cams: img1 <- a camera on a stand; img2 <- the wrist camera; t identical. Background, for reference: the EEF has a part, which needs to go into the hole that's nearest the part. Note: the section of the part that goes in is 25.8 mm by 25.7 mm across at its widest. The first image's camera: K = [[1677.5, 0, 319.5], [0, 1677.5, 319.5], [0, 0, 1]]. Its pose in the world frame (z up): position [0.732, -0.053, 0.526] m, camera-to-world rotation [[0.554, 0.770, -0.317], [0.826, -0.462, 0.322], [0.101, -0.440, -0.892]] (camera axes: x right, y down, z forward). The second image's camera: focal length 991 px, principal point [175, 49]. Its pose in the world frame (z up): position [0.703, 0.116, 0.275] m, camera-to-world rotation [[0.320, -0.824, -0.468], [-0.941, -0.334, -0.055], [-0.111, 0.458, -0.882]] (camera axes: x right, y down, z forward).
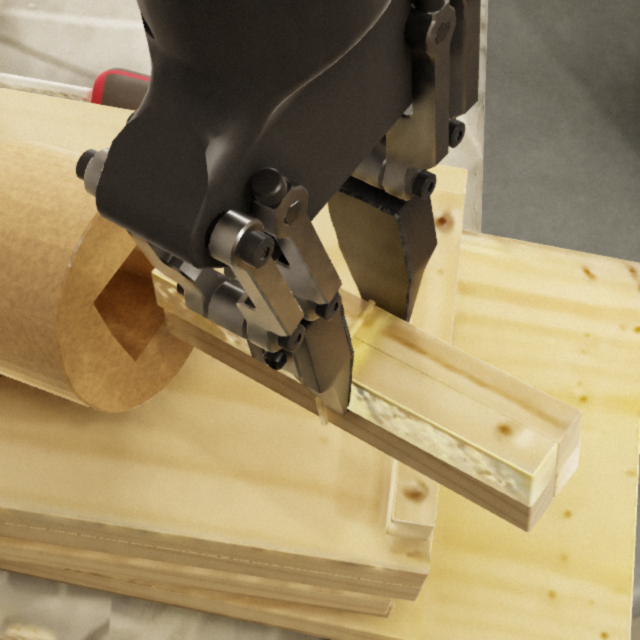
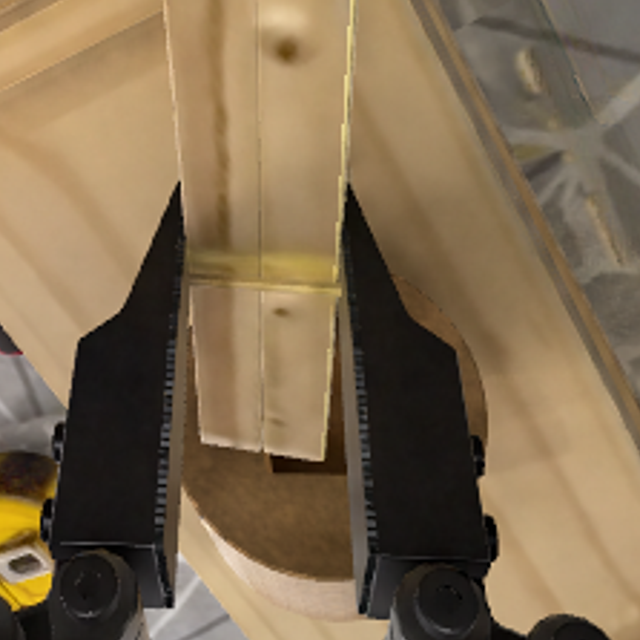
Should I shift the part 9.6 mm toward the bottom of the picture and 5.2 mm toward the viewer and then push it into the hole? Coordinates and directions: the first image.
Not yet. Tilt the part's rear end 10 degrees toward the top of the picture and 7 degrees toward the viewer, pivoting on its leading end. Roll it 7 degrees anticlockwise, as seen from its rear end. Then make that move, and guide it straight in.

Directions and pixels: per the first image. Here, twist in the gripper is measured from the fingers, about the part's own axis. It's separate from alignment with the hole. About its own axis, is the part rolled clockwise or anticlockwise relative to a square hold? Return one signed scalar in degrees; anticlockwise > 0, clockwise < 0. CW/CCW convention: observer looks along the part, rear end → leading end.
-8
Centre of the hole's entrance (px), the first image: [141, 296]
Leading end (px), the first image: [185, 272]
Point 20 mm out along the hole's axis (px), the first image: [200, 315]
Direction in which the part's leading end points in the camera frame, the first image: [-0.81, -0.43, 0.40]
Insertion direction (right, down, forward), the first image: [-0.82, -0.25, 0.52]
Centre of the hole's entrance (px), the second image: [321, 402]
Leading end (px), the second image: [264, 390]
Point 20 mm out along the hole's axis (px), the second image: [317, 366]
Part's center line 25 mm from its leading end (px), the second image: [264, 317]
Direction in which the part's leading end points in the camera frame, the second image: [0.06, 0.75, 0.66]
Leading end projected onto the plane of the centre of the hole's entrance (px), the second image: [267, 402]
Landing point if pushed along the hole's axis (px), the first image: [163, 265]
